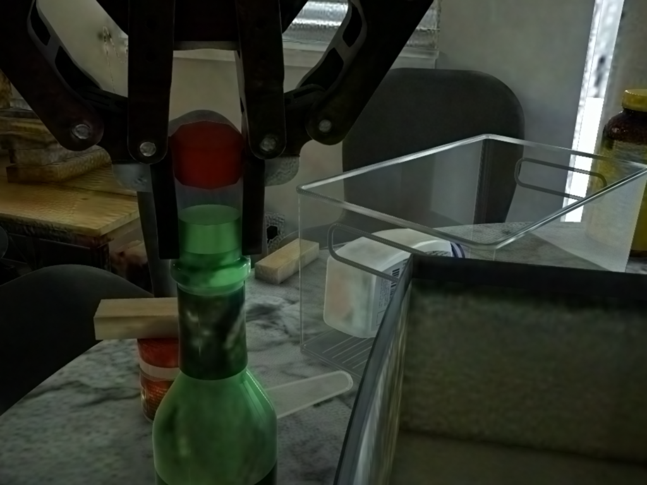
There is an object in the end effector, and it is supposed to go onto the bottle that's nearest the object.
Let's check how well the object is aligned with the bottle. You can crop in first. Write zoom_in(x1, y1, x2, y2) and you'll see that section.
zoom_in(100, 90, 270, 260)
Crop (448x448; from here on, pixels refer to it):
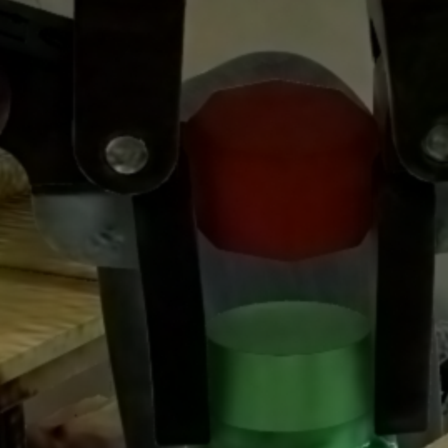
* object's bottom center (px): (283, 212)
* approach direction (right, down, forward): [-0.03, 0.93, 0.36]
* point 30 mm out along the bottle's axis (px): (280, 100)
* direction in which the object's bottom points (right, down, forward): [-0.07, 0.82, 0.57]
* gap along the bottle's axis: 15 mm
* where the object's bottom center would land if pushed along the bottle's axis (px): (287, 327)

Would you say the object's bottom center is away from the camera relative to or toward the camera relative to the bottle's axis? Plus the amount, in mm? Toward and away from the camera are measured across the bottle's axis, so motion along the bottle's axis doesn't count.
0 mm

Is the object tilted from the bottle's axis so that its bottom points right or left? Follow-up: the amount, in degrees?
left, 1°

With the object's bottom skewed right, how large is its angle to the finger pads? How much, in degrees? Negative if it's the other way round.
0

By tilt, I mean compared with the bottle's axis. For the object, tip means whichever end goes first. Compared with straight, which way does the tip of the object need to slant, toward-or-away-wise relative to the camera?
Toward the camera
